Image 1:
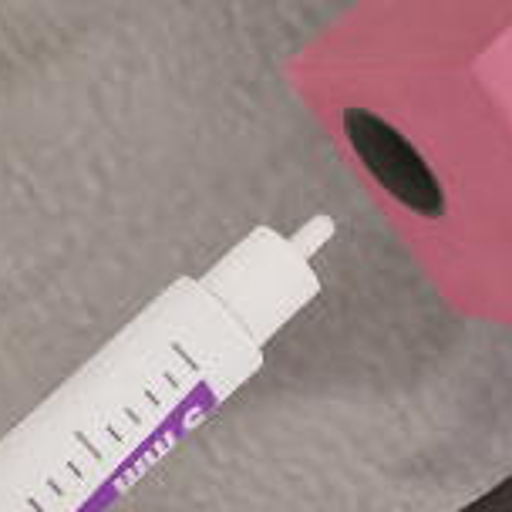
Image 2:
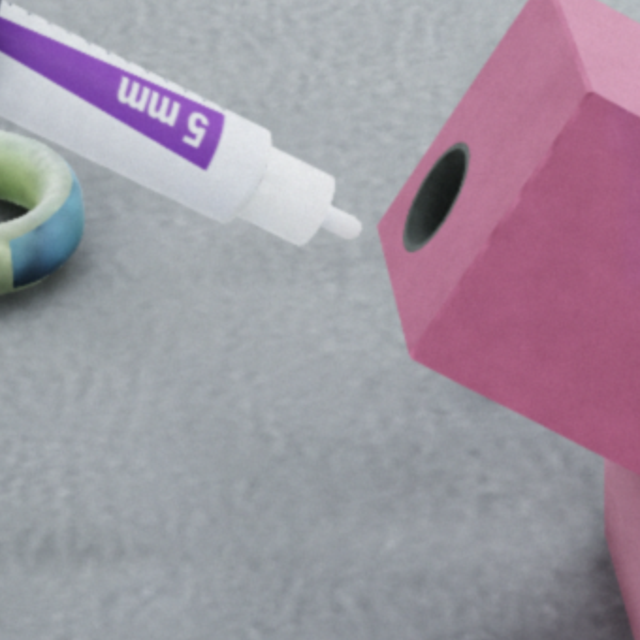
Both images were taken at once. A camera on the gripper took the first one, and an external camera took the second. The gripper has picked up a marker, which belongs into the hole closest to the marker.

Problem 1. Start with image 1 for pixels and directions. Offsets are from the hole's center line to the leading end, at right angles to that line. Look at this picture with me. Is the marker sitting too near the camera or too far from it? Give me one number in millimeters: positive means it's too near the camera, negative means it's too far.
-9.8 mm
